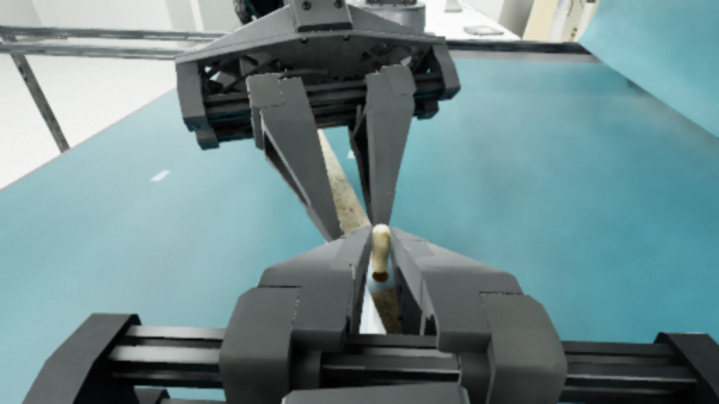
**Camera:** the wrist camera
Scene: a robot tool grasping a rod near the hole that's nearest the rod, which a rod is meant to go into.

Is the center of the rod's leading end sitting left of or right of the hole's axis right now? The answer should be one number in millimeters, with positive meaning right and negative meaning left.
-1
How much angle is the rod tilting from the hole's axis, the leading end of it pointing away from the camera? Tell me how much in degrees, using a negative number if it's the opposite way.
1
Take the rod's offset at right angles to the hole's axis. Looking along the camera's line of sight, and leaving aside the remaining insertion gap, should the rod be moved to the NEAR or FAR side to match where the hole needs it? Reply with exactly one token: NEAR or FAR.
NEAR
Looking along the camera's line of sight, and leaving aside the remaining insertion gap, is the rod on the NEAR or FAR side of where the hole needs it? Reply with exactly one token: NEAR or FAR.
FAR
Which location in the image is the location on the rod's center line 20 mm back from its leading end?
(381,236)
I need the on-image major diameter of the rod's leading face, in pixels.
16 px
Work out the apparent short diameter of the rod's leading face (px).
12 px
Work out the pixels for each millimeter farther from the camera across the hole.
1.6
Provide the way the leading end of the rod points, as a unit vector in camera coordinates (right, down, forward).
[-0.01, 0.81, 0.59]
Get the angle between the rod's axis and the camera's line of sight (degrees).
44°
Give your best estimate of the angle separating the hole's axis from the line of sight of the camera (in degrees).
44°
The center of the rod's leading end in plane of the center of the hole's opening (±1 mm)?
Yes
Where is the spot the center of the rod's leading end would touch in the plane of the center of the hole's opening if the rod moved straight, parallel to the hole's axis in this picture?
(379,268)
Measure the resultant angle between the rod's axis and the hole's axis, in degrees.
1°
